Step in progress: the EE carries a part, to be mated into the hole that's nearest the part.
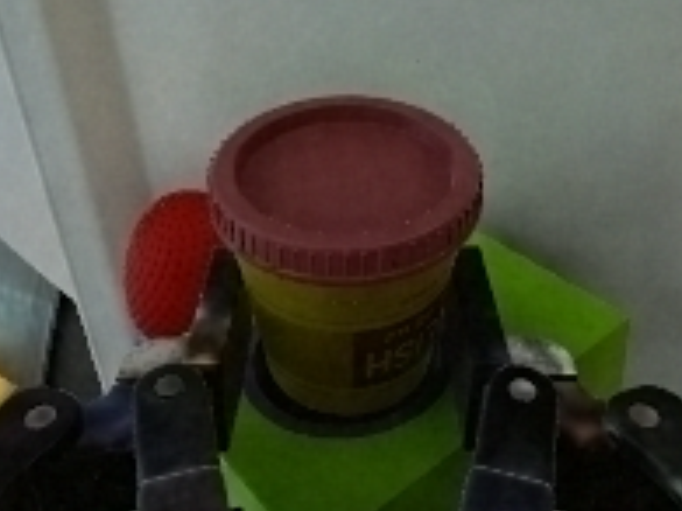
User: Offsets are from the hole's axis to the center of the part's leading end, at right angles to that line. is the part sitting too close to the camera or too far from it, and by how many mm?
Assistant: too close to the camera, 2.3 mm

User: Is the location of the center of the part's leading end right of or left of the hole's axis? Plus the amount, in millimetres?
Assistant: 0.5 mm right

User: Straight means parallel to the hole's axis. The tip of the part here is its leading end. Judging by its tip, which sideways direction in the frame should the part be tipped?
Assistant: Right

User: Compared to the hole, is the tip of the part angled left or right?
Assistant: Left.

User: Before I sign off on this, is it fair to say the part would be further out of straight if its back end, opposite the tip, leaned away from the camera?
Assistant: No

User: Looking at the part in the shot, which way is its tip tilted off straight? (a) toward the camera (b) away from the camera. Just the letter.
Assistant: b

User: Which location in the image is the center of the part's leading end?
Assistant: (348, 348)

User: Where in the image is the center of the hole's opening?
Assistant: (346, 351)

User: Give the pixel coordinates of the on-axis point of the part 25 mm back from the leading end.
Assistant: (346, 264)

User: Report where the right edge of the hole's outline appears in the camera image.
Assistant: (439, 341)

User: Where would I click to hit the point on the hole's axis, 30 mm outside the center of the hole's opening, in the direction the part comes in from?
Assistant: (335, 244)

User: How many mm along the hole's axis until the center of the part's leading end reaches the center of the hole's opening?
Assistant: 2.9 mm

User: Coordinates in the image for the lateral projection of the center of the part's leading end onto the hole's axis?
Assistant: (345, 342)

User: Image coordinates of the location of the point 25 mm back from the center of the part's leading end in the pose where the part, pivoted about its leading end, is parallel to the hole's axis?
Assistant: (339, 258)

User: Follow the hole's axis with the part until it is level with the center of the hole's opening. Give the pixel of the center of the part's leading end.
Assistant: (349, 358)
